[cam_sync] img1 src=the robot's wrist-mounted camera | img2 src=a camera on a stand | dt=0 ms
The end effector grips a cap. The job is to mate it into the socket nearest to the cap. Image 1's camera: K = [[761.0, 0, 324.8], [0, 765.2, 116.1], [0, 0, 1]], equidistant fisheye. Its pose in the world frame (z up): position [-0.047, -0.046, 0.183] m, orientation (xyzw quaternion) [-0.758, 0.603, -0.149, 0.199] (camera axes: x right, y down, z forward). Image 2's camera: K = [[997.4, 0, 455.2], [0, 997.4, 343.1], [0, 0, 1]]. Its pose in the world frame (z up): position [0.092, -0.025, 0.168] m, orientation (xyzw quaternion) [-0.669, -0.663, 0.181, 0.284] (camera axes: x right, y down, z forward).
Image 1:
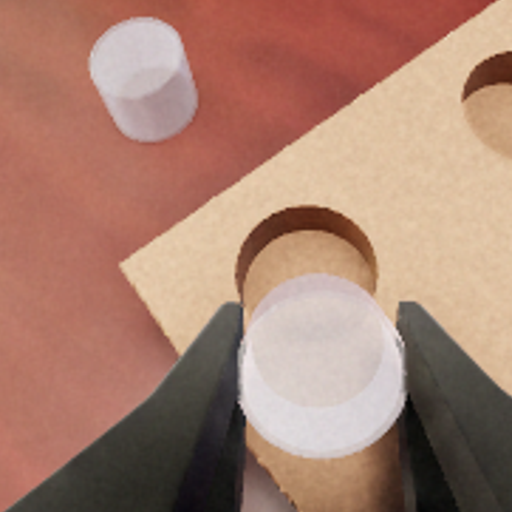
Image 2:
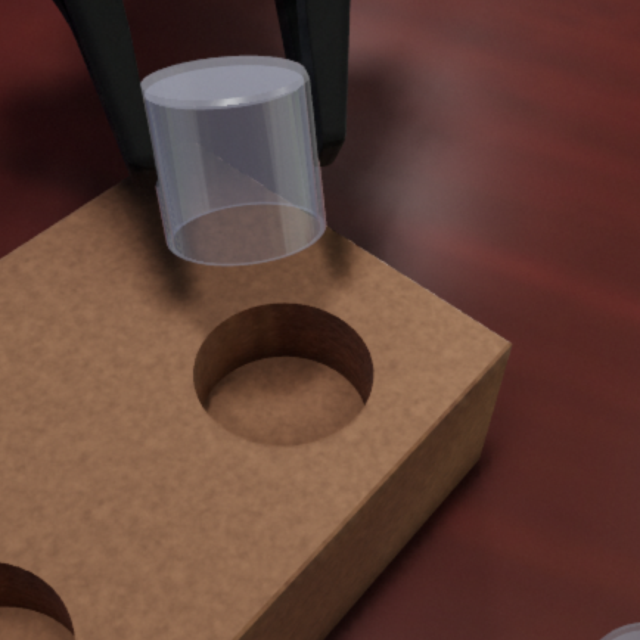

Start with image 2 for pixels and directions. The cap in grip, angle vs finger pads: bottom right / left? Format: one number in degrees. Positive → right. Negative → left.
+0.3

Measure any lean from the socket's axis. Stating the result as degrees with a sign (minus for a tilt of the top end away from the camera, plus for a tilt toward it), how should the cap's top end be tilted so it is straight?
+22.3°

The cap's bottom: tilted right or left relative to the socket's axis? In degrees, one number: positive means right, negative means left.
+6.3

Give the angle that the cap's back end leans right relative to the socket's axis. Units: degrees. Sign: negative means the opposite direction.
-6.3

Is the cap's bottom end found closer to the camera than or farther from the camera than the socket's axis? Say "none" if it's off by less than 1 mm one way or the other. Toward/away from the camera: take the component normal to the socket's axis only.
farther

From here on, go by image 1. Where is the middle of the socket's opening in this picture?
(306, 271)

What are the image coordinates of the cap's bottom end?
(318, 344)

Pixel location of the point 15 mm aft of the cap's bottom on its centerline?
(320, 363)

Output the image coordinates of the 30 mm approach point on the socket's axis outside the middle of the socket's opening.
(299, 216)

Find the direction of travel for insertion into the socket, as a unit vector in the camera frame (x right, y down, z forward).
[0.01, 0.48, 0.88]

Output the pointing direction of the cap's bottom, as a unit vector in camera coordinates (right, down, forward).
[-0.04, 0.10, 0.99]

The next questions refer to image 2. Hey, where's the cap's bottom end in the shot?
(247, 232)

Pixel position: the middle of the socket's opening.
(284, 370)

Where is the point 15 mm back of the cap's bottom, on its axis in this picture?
(233, 141)

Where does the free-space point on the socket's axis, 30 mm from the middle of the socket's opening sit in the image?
(285, 239)

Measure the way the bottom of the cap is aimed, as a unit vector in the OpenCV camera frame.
[0.03, 0.86, 0.50]

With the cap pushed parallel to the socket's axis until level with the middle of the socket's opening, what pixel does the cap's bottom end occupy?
(249, 290)

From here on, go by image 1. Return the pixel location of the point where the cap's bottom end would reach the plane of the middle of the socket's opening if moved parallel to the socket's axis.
(319, 359)
